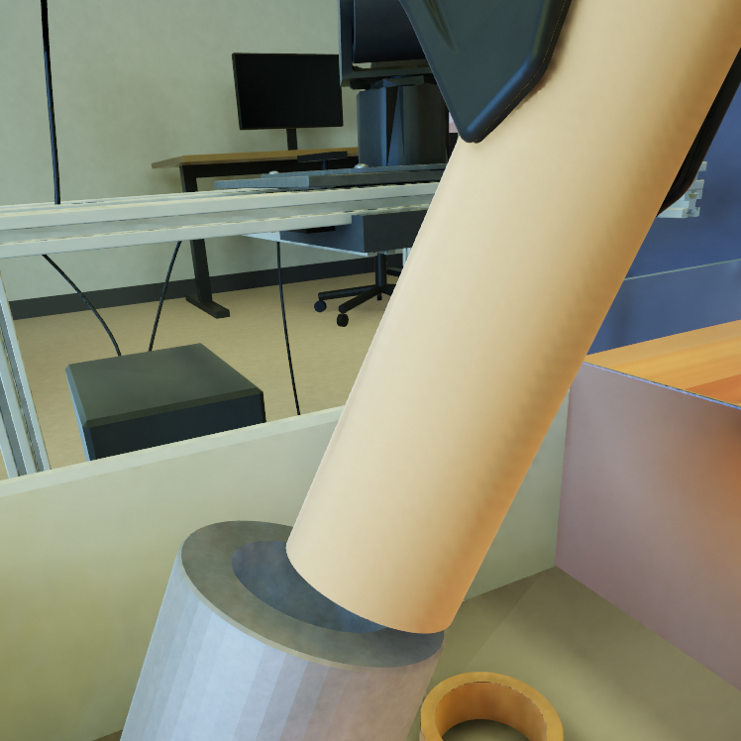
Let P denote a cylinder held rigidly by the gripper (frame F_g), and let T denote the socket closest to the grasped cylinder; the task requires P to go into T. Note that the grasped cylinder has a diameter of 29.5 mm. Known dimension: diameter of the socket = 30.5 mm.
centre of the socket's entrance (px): (315, 581)
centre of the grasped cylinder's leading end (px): (369, 577)
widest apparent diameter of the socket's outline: 174 px
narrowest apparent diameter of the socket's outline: 73 px
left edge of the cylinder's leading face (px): (288, 539)
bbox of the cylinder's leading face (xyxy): [285, 531, 452, 633]
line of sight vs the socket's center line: 66.1 degrees
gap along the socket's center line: 6.6 mm
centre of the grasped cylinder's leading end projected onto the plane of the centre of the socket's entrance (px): (356, 612)
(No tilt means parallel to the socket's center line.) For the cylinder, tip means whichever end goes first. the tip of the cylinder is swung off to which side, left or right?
left
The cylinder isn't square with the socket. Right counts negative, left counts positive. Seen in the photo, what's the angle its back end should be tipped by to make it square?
3.9°
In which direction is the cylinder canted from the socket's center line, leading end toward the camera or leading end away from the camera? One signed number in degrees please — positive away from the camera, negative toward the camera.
0.4
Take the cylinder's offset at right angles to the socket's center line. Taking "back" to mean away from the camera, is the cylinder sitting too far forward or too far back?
too far forward
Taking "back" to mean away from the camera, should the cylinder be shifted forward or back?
back
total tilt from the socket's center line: 3.9 degrees
